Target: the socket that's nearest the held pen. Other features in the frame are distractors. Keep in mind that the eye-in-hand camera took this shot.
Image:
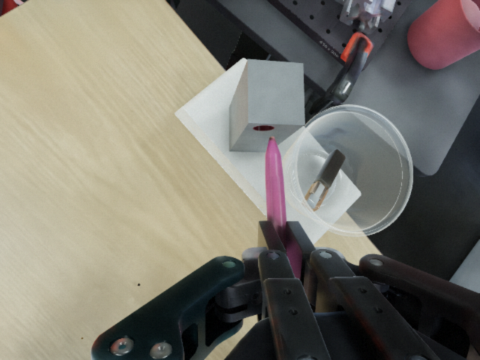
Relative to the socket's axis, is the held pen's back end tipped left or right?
right
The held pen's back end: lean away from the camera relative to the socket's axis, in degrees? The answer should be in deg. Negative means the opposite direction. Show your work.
If it were straight, the held pen would be seen about 76° from end-on
It's seen about 61° from end-on
Its back end leans 76 - 61 = 15° toward the camera, so its leading end points away from the camera
Answer: -15
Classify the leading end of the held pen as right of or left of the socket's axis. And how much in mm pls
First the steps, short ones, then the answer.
Leading end at (271, 136), socket at (263, 128)
Gap along the axis ≈ 5.7 mm
Pushed straight in, it lands at (271, 128)
Its miss has a component of 8.2 px right
Scale that way ≈ 1.59 px/mm
Offset = 8.2 / 1.59 = 5.2 mm
Answer: right, 5.2 mm
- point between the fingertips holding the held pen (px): (278, 237)
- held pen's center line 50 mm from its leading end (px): (276, 214)
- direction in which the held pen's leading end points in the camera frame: [-0.01, -0.93, 0.36]
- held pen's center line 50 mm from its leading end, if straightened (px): (273, 217)
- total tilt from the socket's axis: 15 deg
